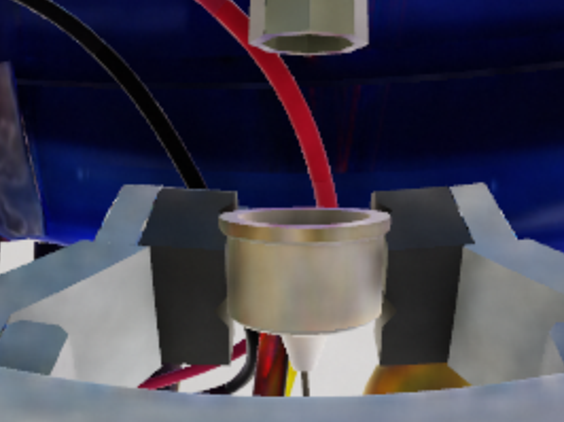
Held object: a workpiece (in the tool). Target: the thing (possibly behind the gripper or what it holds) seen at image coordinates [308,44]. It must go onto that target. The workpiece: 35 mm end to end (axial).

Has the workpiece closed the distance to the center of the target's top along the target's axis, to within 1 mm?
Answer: No
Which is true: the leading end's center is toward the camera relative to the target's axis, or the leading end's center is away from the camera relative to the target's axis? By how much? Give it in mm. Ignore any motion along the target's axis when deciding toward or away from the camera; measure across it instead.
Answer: 3.8 mm away
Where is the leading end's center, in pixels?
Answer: (304, 216)
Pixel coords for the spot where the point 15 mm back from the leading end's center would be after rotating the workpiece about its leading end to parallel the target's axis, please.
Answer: (302, 339)
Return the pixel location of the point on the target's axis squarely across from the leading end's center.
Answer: (306, 217)
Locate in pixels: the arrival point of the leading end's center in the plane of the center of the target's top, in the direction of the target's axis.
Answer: (306, 50)
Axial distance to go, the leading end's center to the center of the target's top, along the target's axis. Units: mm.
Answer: 20.1 mm
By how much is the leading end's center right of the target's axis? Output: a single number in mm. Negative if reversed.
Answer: -0.2
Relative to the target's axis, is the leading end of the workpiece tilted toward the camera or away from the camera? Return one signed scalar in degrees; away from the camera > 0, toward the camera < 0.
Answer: -5
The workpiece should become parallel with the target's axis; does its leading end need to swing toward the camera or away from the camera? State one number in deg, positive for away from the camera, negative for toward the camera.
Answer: 5
